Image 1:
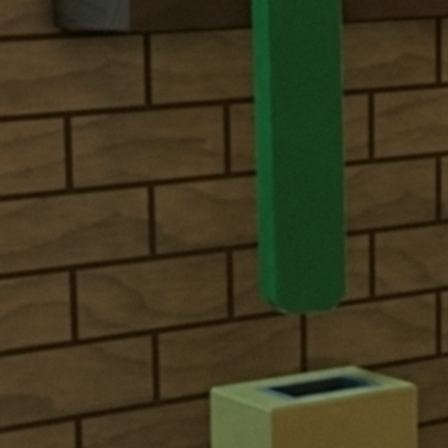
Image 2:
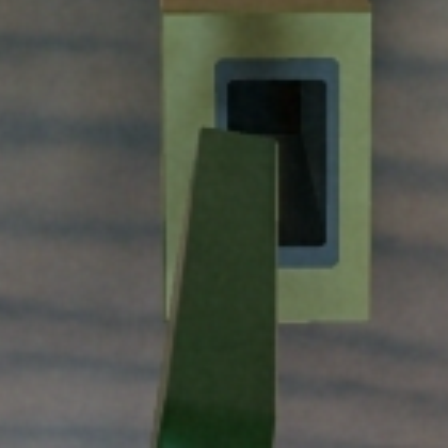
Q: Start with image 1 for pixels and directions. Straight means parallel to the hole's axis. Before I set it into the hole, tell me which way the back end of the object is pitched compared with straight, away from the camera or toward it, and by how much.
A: Away from the camera by 3°
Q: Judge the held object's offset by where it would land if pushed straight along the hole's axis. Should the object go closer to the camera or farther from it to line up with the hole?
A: Closer
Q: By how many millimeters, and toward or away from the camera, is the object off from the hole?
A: 3.9 mm away from the camera.
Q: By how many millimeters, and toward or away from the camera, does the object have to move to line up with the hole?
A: 3.9 mm toward the camera.
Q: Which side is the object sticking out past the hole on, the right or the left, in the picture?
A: left
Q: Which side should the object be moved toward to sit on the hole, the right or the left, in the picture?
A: right
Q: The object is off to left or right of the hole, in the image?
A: Left
